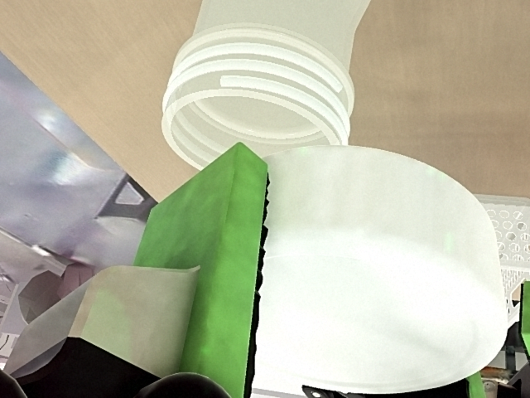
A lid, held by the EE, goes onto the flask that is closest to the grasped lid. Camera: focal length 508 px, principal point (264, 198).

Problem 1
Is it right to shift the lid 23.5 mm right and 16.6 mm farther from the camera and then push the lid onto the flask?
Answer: No. That move goes the wrong way. Tilt the lid's tail end 15° farther from the camera, pivoting on its leading end. Shift the lid 23.5 mm left and 16.6 mm farther from the camera. Then guide it straight on.
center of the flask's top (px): (250, 146)
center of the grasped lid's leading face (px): (342, 245)
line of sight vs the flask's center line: 60°
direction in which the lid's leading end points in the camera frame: [0.18, -0.75, 0.64]
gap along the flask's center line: 28.5 mm
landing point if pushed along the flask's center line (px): (357, 124)
